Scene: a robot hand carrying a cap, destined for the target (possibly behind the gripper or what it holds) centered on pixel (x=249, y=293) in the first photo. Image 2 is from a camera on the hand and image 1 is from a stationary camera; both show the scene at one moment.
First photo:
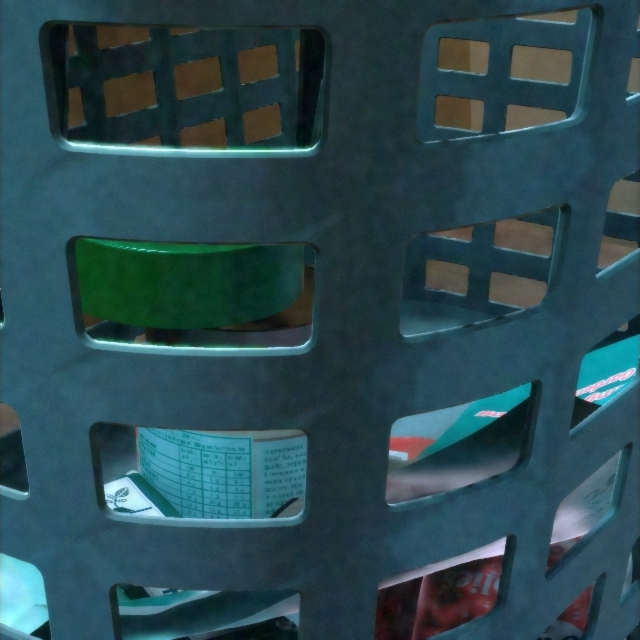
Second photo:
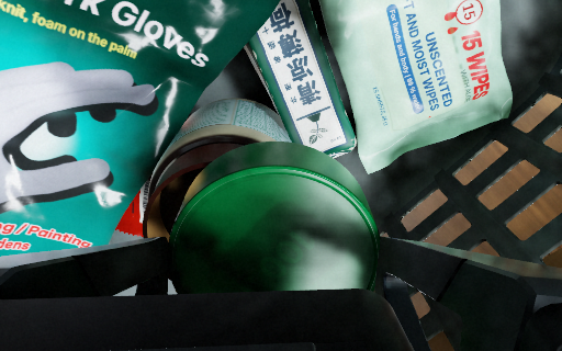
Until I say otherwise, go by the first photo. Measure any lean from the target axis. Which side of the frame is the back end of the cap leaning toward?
Right
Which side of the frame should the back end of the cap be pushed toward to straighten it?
Left
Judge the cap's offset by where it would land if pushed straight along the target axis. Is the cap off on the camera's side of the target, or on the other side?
the camera's side
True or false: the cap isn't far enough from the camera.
True
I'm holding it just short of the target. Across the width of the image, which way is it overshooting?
To the left.
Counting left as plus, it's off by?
18.6 mm
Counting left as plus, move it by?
-18.6 mm
